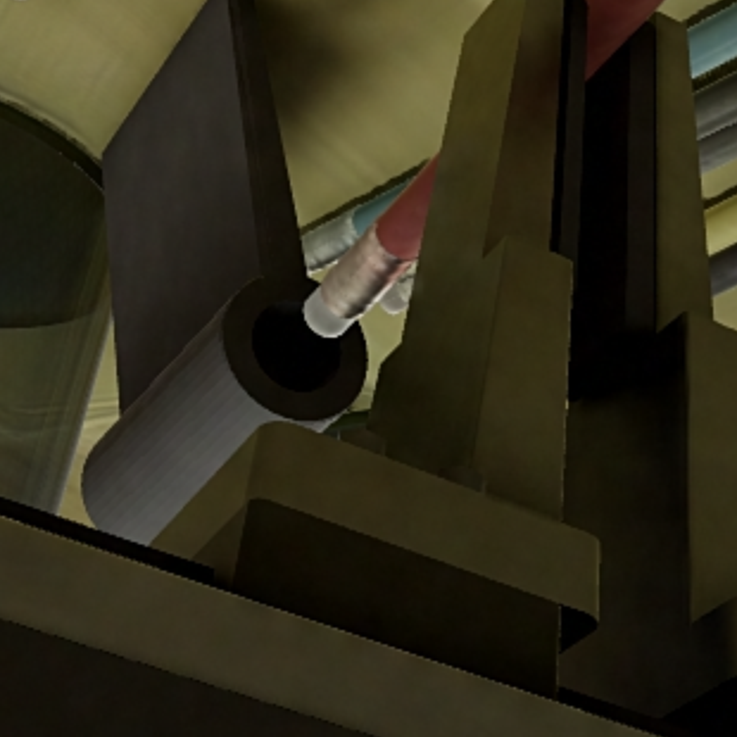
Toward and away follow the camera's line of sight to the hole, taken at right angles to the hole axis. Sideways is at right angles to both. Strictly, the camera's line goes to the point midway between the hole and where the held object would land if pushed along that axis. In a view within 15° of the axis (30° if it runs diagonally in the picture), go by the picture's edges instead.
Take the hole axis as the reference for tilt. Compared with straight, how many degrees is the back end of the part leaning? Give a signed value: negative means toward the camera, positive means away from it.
+3°
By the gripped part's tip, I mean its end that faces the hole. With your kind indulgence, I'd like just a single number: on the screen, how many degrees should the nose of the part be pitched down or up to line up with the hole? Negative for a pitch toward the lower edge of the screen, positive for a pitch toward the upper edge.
+2°
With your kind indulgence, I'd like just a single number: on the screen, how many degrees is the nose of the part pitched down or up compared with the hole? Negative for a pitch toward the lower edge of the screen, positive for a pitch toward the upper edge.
-2°
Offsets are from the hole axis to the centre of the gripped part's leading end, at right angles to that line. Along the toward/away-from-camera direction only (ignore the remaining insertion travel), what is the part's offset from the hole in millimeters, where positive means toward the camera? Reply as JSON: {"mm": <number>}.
{"mm": -4.2}
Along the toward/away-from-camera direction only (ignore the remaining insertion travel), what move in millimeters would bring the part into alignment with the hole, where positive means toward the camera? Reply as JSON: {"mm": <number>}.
{"mm": 4.2}
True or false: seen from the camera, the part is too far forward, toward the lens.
False
